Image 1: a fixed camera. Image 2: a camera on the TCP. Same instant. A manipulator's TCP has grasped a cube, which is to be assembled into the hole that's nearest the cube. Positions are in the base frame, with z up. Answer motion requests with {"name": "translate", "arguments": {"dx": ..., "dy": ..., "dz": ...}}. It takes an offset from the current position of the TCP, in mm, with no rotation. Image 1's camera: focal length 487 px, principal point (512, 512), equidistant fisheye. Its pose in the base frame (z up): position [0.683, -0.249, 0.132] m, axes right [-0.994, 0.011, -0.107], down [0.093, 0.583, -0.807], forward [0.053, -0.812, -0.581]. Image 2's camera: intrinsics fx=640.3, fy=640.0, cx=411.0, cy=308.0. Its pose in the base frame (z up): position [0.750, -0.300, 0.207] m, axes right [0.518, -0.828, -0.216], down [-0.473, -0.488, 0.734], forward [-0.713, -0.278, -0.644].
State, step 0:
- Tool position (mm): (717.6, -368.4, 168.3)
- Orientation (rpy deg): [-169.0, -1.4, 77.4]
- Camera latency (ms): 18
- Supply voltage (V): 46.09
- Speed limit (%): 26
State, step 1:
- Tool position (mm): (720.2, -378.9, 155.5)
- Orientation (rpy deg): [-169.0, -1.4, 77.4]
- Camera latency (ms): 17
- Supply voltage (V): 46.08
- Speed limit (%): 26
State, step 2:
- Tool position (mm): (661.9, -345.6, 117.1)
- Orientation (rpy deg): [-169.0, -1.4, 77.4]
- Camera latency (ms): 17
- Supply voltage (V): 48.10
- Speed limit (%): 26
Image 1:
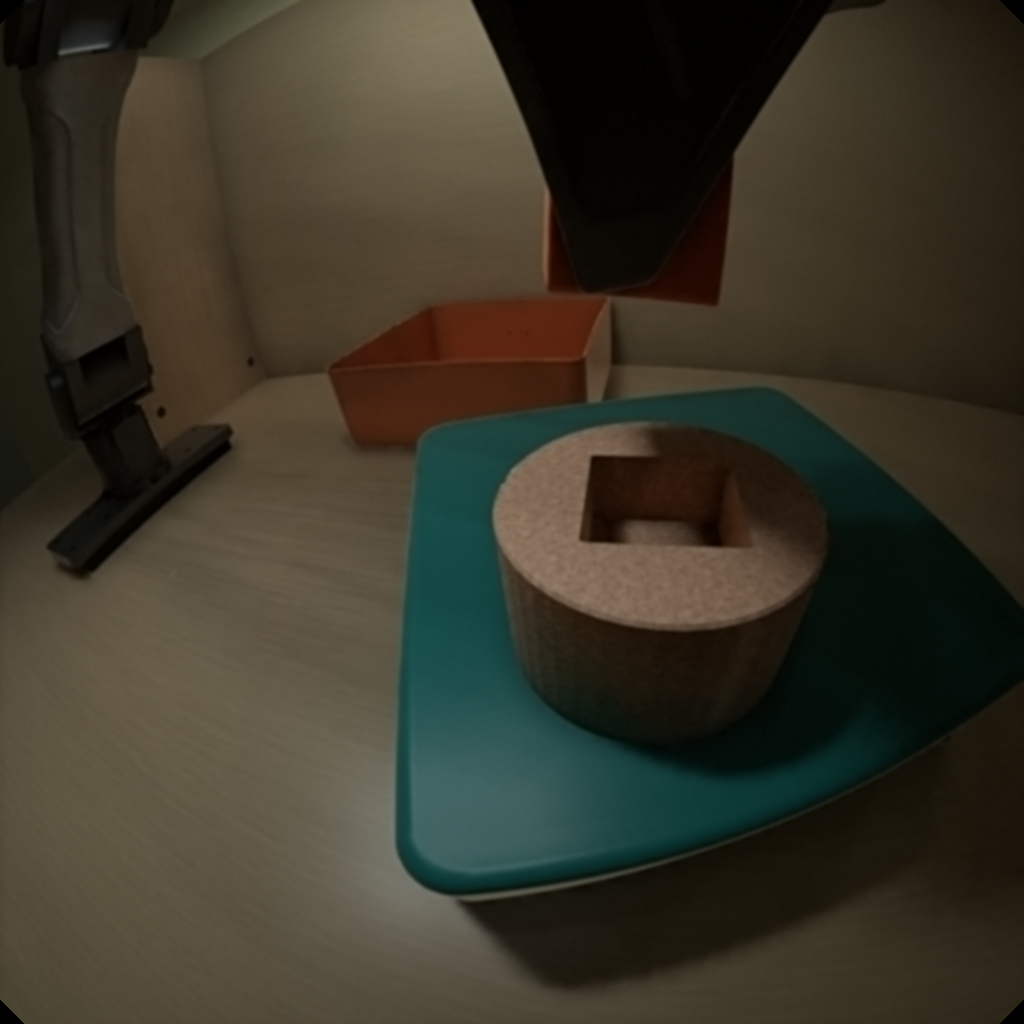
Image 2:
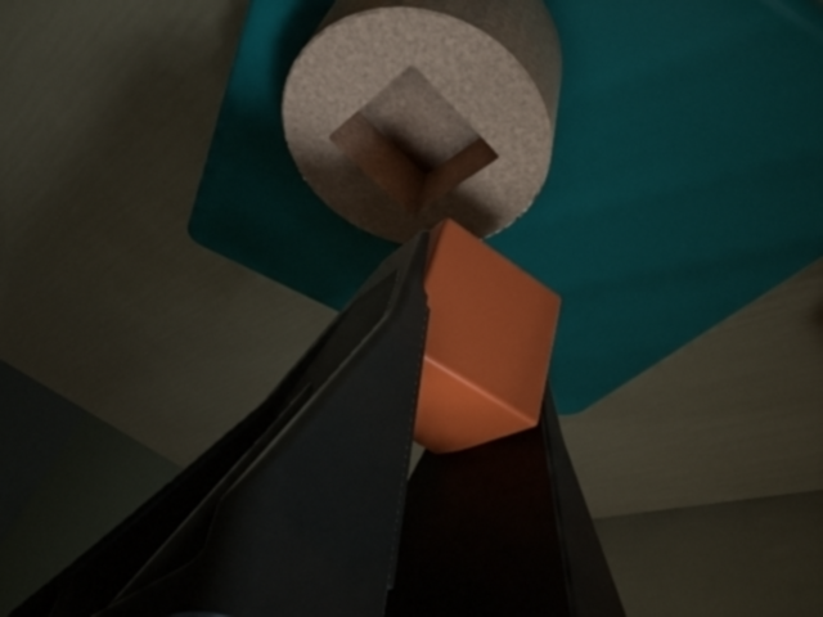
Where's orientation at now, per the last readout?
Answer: [-169.0, -1.4, 77.4]
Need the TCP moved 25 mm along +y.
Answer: {"name": "translate", "arguments": {"dx": 0.0, "dy": 25.0, "dz": 0.0}}
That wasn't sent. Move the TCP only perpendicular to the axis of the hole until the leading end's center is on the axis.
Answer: {"name": "translate", "arguments": {"dx": -3.9, "dy": 19.6, "dz": 0.0}}
